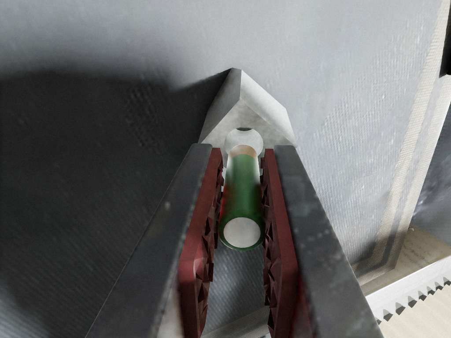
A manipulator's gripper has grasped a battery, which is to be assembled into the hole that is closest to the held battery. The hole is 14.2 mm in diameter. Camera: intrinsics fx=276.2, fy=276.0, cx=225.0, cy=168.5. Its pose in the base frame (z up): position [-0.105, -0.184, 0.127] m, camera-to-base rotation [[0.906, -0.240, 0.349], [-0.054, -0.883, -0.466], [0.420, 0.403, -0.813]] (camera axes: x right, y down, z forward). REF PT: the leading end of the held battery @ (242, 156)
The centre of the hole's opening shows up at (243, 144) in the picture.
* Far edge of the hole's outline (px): (243, 161)
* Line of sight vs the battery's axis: 21°
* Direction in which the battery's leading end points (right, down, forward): [0.06, -0.40, 0.91]
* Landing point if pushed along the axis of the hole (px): (243, 150)
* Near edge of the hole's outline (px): (244, 126)

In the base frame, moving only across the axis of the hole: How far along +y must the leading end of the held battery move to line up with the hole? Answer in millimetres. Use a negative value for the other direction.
2.1

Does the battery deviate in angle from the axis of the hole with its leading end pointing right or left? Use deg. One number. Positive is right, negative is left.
0

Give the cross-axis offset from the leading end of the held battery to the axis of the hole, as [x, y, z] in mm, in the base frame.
[0.2, 2.1, 0.3]

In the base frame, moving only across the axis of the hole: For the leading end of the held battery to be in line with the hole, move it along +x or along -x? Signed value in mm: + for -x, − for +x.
-0.2

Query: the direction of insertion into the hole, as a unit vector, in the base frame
[0.48, 0.09, -0.87]
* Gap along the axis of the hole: 4.7 mm

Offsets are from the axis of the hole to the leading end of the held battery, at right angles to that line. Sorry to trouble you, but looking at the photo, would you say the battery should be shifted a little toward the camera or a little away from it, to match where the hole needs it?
toward

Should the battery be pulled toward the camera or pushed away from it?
pulled
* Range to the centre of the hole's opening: 10.1 cm
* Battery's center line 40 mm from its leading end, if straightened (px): (240, 243)

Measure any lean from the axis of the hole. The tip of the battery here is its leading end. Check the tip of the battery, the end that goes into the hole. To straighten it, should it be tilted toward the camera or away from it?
Toward the camera

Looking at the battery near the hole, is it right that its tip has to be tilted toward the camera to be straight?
Yes
